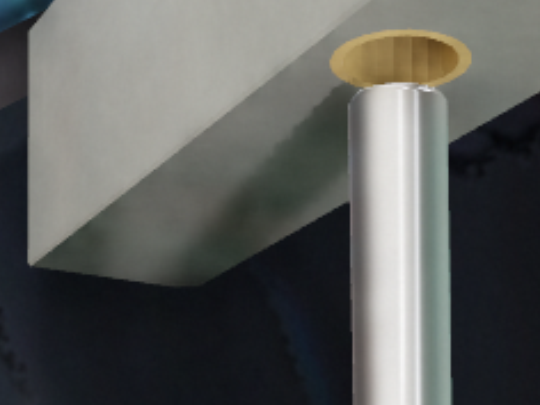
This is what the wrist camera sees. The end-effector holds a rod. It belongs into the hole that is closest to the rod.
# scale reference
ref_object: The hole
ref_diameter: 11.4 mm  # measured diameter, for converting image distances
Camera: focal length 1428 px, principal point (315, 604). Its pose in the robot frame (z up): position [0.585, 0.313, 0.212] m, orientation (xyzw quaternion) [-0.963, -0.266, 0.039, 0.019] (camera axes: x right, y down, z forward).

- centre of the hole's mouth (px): (400, 62)
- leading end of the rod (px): (397, 94)
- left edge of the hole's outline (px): (341, 64)
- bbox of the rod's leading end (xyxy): [347, 79, 447, 109]
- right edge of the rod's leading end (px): (447, 93)
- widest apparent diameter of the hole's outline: 116 px
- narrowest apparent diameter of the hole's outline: 51 px
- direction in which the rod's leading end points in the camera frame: [-0.02, -1.00, -0.06]
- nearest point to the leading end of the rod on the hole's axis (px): (400, 80)
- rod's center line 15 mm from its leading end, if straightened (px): (399, 242)
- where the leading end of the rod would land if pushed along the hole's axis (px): (397, 76)

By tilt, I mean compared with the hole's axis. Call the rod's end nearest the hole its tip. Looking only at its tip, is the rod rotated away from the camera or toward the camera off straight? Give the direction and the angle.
Toward the camera, 7°

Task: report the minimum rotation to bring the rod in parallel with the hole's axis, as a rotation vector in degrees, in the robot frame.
[-6, -4, 0]

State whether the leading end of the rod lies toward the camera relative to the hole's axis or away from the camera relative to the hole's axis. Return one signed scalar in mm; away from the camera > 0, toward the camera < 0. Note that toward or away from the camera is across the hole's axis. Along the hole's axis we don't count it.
3.4

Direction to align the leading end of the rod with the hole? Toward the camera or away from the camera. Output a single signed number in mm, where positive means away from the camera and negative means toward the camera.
-3.4

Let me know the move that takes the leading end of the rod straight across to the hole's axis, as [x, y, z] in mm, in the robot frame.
[0.3, 0.2, 3.4]

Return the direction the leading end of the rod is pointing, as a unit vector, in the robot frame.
[-0.52, 0.84, 0.12]
